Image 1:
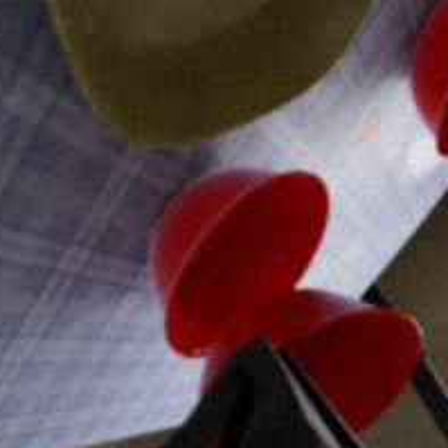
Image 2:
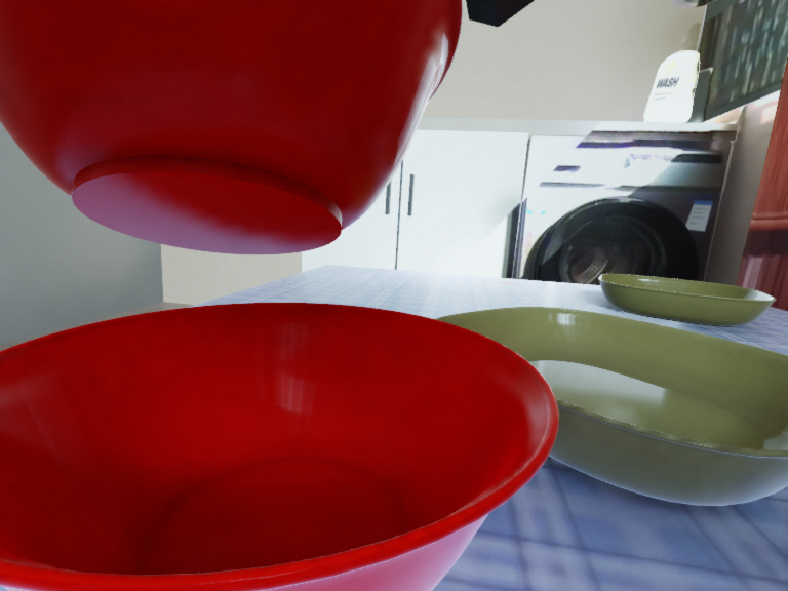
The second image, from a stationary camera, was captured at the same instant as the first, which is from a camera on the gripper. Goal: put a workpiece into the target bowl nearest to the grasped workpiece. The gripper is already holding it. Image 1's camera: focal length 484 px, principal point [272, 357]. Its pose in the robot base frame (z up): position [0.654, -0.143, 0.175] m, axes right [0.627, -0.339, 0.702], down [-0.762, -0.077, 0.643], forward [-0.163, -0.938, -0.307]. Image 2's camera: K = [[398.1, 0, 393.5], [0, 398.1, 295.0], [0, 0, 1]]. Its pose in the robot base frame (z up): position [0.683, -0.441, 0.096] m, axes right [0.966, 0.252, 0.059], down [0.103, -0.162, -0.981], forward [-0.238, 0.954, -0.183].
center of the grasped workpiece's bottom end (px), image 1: [264, 335]
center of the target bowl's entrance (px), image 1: [254, 274]
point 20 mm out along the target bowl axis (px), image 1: [282, 298]
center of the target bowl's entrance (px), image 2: [284, 356]
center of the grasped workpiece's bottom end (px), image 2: [222, 225]
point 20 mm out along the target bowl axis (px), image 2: [285, 265]
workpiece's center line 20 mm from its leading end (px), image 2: [227, 144]
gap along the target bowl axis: 0.0272 m
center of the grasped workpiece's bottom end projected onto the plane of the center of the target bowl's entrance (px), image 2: [225, 339]
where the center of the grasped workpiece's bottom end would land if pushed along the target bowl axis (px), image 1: [227, 301]

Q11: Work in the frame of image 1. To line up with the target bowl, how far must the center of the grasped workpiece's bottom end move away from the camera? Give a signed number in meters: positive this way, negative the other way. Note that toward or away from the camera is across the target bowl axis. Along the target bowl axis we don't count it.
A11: 0.0031

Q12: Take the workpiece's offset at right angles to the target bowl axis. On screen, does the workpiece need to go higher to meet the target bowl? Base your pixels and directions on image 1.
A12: Yes

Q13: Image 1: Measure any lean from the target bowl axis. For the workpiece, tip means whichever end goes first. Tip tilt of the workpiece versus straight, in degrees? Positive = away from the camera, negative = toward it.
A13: +16.7°
